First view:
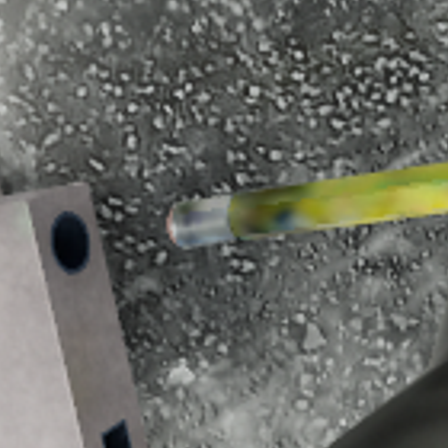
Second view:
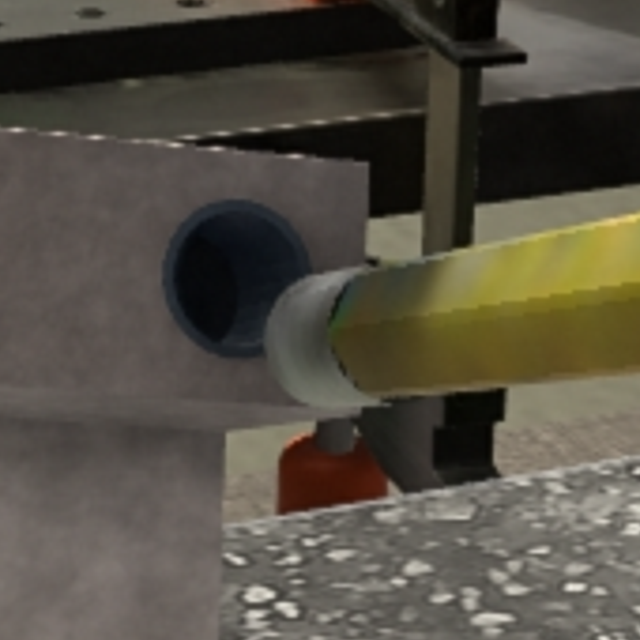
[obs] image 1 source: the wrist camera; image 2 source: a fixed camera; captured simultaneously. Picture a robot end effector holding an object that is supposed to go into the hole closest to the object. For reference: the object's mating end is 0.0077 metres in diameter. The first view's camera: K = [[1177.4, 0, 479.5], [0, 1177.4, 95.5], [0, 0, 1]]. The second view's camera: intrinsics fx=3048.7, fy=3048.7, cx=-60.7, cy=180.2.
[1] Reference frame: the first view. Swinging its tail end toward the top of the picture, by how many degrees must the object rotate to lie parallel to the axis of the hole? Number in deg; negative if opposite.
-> +1

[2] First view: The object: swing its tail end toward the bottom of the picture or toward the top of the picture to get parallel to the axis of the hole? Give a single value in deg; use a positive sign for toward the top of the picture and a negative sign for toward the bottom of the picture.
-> +1

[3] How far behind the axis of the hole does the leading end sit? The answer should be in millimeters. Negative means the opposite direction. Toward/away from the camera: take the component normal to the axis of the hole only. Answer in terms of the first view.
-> +5.5

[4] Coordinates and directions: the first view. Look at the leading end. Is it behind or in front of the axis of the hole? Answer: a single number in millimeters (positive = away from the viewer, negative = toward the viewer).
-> +5.5

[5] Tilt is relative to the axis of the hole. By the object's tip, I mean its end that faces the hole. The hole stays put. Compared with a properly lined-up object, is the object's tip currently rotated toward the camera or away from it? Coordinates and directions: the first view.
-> The tip is rotated 2° toward the camera.

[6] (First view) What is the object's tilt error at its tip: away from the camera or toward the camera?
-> The tip is off by 2° toward the camera.
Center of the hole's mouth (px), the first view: [70, 242]
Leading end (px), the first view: [176, 228]
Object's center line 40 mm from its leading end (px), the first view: [407, 195]
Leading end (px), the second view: [313, 343]
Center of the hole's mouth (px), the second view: [238, 278]
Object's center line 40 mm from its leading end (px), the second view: [625, 297]
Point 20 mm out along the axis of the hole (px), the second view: [363, 246]
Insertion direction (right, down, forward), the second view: [-0.26, 0.12, 0.96]
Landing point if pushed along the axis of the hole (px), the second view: [216, 362]
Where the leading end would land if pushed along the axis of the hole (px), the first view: [92, 242]

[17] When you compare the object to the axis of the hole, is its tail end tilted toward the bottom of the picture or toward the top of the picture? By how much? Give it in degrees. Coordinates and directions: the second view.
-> Down, 1°

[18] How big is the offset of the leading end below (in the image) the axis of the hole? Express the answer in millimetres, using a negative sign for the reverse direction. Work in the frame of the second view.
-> +4.8

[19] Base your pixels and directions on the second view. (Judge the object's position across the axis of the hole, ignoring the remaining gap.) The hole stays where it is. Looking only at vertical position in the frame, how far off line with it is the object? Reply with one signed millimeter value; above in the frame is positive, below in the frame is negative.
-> -4.8 mm

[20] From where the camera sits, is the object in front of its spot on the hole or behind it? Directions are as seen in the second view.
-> in front
